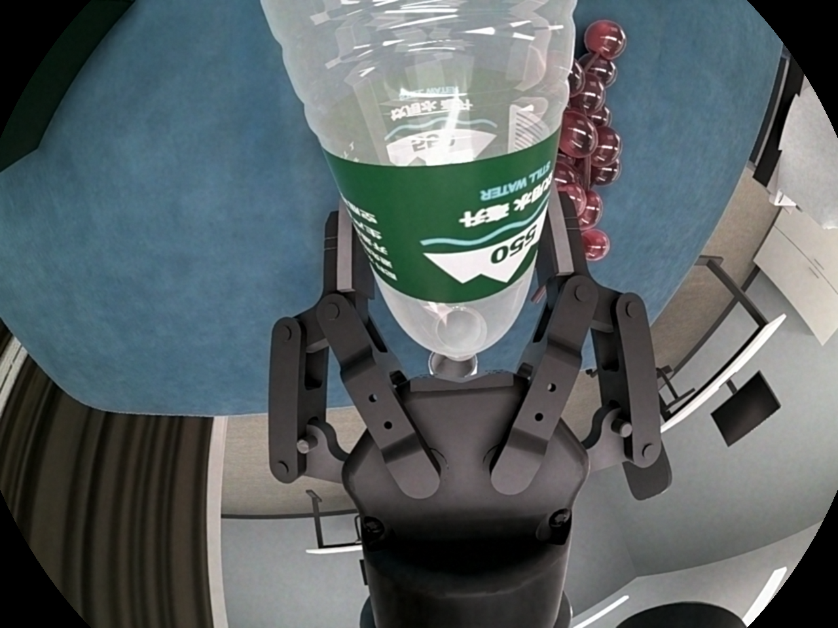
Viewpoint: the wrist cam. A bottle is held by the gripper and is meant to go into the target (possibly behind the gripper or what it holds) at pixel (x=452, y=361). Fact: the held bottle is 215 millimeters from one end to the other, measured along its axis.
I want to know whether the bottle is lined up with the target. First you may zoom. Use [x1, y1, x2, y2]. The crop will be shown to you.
[370, 190, 610, 430]
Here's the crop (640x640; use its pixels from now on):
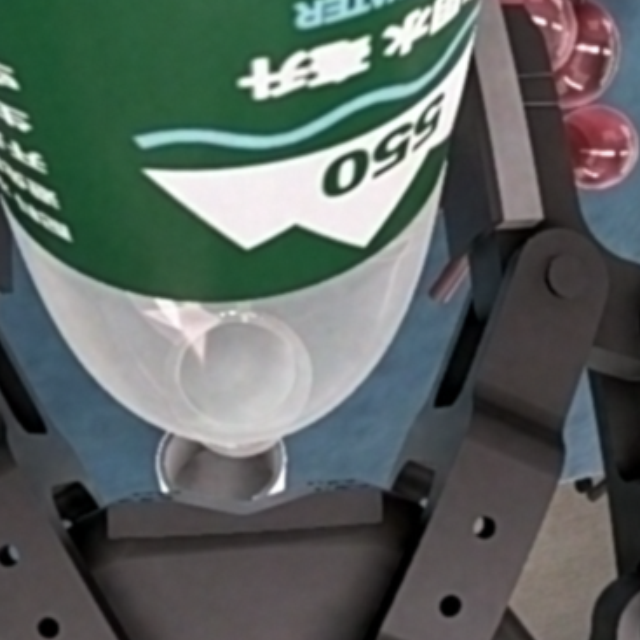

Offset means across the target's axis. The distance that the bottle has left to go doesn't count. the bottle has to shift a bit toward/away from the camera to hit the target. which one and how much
toward, 7.8 mm

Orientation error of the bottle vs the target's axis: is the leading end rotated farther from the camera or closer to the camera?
Farther

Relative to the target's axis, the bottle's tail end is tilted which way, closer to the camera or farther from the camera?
Closer
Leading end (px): (239, 405)
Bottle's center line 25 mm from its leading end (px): (236, 359)
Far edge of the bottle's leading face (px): (235, 357)
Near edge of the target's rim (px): (223, 507)
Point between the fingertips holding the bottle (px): (206, 12)
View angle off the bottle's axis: 23.4°
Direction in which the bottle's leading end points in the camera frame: [0.14, 0.48, 0.87]
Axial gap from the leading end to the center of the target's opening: 10.6 mm
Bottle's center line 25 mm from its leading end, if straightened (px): (235, 338)
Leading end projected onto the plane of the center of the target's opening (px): (240, 430)
